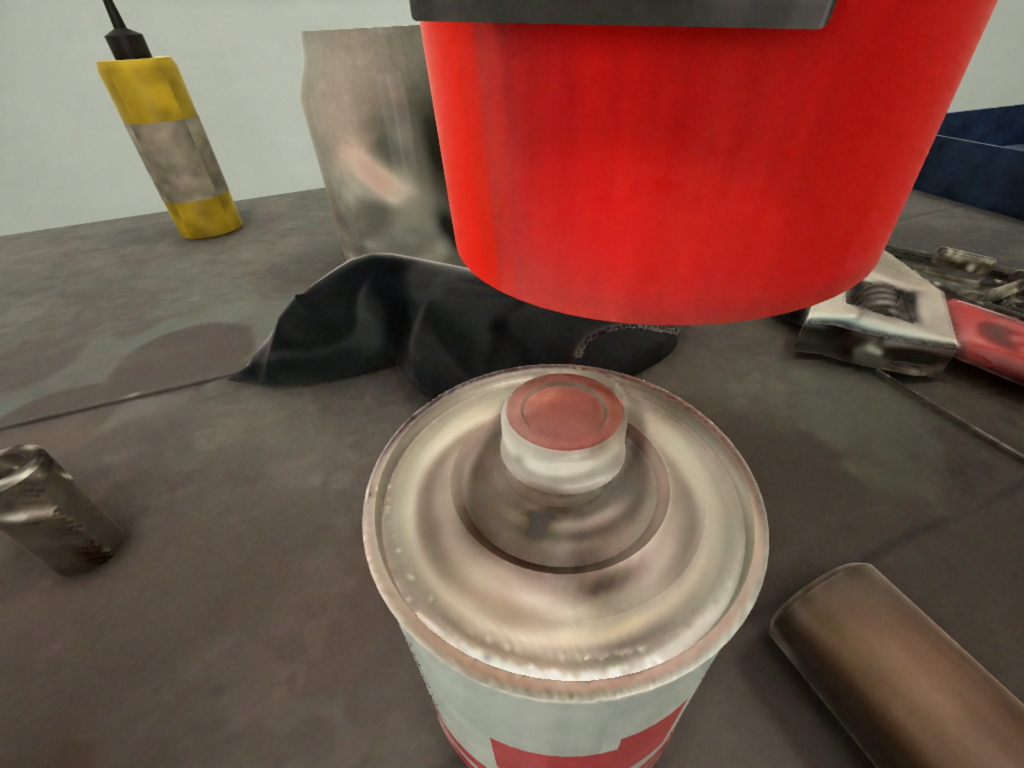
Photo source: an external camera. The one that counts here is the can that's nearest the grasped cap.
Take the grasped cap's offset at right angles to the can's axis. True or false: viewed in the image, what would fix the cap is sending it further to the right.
False

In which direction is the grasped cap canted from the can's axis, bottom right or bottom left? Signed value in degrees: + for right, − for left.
2

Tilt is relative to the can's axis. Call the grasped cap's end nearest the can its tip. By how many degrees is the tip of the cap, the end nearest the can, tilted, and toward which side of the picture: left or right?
2° to the right

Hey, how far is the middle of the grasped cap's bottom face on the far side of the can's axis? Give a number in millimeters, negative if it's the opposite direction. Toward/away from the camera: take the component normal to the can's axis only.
9.9

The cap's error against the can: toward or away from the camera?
Away

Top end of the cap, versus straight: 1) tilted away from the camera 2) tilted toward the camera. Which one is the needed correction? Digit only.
1

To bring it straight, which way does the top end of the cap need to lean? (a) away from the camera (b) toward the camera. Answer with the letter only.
a
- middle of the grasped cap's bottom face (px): [648, 216]
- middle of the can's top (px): [563, 408]
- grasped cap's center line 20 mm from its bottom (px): [667, 45]
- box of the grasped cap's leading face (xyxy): [456, 159, 881, 325]
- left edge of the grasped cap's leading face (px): [463, 218]
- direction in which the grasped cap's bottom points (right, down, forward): [0.09, 0.75, 0.65]
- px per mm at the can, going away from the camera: 3.9
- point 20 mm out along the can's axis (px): [567, 306]
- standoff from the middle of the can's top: 29.9 mm
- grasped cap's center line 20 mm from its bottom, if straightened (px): [673, 44]
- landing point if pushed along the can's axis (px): [625, 378]
